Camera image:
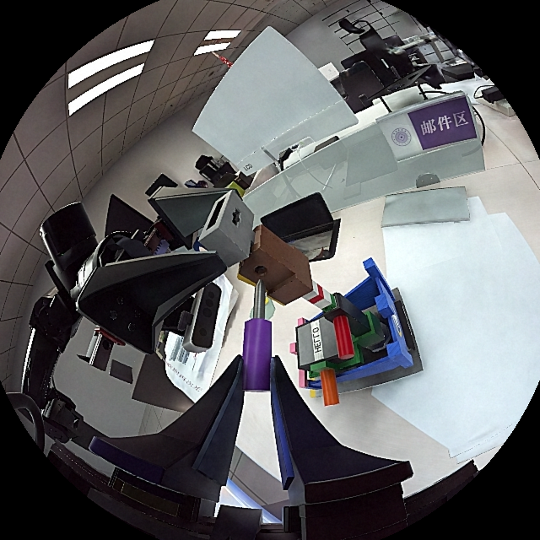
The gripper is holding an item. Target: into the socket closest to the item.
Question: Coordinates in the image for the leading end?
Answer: (260, 280)
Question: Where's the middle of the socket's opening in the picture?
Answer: (260, 270)
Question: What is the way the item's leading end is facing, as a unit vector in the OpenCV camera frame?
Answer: [0.01, -0.78, 0.63]
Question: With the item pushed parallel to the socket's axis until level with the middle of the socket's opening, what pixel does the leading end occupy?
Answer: (260, 277)
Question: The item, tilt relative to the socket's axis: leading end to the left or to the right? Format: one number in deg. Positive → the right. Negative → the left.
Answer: 0
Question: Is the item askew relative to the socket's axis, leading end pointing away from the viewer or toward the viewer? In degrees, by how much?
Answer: 4° toward
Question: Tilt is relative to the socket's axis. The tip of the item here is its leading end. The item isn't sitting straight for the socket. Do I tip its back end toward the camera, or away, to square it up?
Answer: Toward
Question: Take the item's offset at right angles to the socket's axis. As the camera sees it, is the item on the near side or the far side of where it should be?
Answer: the far side
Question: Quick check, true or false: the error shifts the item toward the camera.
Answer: False
